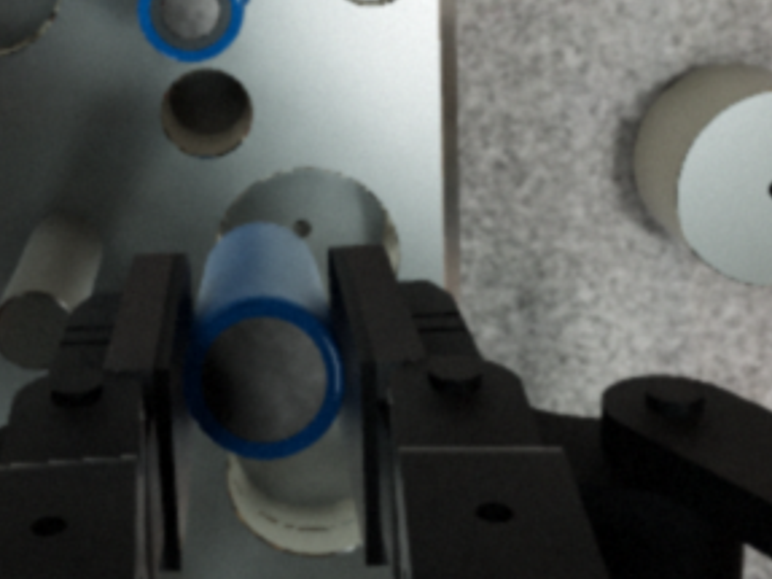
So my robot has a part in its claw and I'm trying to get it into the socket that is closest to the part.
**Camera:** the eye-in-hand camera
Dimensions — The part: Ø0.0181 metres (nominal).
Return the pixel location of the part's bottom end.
(260, 278)

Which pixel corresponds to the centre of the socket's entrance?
(206, 113)

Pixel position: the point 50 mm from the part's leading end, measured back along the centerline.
(262, 351)

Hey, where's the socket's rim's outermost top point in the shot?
(206, 70)

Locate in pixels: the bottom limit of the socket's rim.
(206, 156)

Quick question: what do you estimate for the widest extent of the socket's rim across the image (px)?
89 px

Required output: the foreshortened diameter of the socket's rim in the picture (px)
84 px

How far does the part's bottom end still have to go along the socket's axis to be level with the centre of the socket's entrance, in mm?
Unclear when looking along the axis: probably 52 to 80 mm. A look from the side would settle it.

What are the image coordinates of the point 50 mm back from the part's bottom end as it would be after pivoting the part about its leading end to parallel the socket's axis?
(272, 428)

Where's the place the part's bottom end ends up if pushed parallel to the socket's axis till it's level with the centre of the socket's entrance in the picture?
(252, 163)

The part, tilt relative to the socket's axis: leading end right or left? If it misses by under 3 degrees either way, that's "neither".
neither

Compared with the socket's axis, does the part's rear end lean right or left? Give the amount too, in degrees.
left, 1.4 degrees

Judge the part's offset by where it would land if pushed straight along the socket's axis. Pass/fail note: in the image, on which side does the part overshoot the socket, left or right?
Right

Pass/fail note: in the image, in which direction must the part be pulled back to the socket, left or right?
Left

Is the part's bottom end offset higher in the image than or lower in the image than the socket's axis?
lower

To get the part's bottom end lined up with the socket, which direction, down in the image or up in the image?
up

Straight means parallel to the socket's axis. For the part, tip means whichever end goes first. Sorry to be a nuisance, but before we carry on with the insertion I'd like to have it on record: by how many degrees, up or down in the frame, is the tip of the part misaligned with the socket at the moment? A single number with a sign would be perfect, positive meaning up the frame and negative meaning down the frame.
-11.1°
